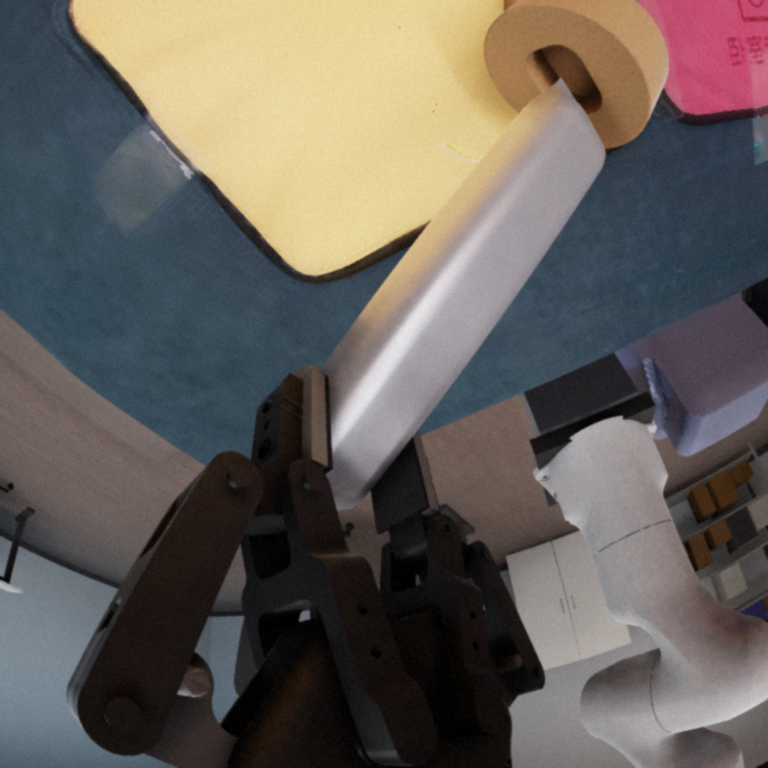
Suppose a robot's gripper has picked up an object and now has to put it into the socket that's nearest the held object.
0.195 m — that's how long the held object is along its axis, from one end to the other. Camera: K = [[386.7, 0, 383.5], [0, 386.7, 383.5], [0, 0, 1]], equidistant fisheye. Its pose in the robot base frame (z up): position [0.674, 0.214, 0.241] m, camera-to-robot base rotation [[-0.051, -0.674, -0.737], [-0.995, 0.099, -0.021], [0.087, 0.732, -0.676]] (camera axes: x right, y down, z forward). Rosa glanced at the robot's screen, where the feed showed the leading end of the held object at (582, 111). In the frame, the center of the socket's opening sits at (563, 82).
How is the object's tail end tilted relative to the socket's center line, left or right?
left
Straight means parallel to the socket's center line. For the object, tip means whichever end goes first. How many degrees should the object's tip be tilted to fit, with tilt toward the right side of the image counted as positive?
-2.1°
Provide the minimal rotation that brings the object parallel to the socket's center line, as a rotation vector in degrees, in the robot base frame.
[3, 2, 0]
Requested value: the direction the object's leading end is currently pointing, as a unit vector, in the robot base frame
[0.58, -0.67, -0.47]
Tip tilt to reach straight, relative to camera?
3.0° away from the camera.
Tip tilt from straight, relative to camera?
3.0° toward the camera.
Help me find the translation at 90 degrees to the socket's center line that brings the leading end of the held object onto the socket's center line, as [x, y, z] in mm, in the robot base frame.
[1.5, 10.4, -11.1]
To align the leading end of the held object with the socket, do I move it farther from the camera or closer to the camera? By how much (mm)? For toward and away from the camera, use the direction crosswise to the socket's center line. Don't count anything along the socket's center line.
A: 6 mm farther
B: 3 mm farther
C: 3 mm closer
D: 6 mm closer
A
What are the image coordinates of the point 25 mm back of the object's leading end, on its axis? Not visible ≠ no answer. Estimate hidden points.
(557, 145)
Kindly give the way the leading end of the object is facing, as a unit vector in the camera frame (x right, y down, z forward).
[0.59, -0.80, -0.10]
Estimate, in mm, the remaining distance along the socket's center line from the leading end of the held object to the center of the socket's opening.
17 mm
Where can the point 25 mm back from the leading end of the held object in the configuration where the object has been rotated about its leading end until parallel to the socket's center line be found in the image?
(560, 145)
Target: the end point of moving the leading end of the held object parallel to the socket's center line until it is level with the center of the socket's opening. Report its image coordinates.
(595, 92)
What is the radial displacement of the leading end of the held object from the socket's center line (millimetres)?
15
